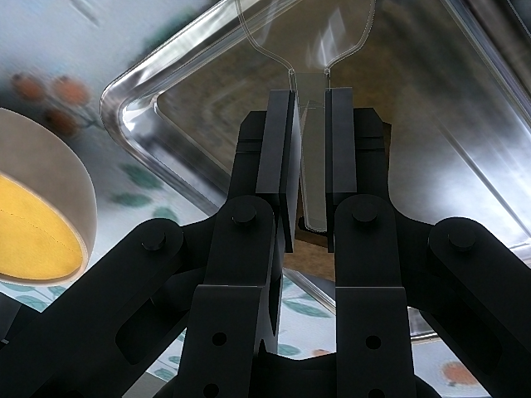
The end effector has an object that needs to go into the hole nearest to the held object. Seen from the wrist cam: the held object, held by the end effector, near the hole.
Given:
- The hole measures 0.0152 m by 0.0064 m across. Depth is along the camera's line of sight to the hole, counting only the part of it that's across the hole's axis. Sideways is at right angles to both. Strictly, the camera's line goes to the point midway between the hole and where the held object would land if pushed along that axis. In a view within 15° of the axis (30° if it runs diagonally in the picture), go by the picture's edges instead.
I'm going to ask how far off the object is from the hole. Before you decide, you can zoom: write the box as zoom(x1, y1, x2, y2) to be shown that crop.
zoom(290, 180, 400, 290)
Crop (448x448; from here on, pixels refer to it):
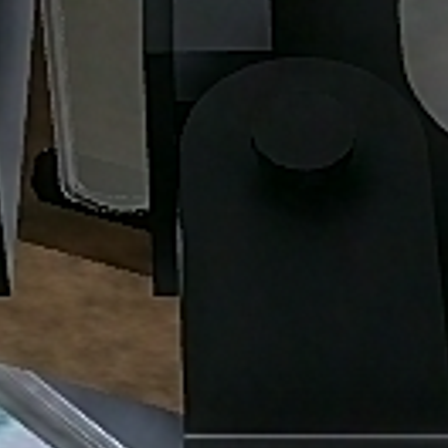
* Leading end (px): (125, 208)
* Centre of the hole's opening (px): (113, 192)
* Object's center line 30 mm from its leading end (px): (112, 36)
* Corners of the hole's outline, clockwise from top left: (38, 141), (197, 186), (190, 243), (28, 197)
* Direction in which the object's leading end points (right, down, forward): [0.11, 0.50, 0.86]
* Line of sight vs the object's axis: 27 deg
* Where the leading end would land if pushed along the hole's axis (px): (115, 224)
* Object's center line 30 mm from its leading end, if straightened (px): (239, 12)
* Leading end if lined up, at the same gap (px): (122, 176)

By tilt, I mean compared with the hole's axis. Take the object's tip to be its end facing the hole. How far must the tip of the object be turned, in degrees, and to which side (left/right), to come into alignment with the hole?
15 degrees, left

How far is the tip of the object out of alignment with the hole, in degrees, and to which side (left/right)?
15 degrees, right

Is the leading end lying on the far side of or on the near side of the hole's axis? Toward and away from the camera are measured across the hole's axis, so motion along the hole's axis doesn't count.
Near side

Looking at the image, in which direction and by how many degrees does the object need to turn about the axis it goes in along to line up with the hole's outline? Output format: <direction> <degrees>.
clockwise 5

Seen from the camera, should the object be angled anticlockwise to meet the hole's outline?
No

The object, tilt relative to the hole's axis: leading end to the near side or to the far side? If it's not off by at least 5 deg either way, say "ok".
Far side

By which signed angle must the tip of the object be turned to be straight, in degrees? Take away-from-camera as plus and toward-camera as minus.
-14°
